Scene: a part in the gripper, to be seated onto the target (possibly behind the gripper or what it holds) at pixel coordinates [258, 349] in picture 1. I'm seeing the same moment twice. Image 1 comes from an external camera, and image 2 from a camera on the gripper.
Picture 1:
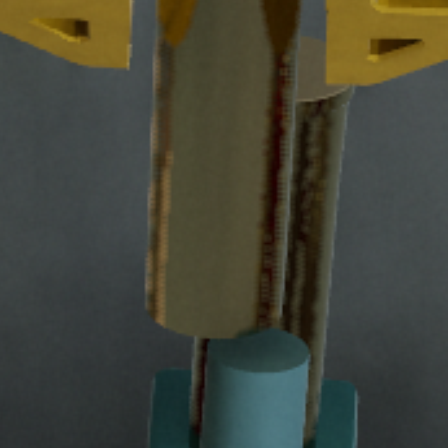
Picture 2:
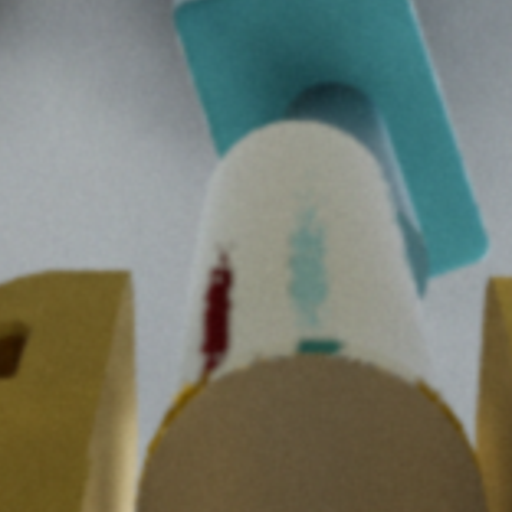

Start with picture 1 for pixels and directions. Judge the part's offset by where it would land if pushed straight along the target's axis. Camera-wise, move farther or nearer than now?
Nearer

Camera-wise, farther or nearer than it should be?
Farther

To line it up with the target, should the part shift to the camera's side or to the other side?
the camera's side

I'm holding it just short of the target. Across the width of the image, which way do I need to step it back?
To the right.
